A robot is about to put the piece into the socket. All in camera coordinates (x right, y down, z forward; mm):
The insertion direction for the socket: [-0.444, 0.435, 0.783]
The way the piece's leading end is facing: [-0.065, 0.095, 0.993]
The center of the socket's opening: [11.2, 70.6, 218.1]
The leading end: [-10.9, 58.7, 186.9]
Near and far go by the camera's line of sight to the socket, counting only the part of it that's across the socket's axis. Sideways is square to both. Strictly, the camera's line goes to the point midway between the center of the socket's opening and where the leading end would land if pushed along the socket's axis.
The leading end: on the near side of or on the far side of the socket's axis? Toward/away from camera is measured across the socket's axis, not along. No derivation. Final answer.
near side

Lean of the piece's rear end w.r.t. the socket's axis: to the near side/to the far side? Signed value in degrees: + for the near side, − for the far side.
30

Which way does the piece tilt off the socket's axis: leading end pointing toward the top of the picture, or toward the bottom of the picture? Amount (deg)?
up, 13°
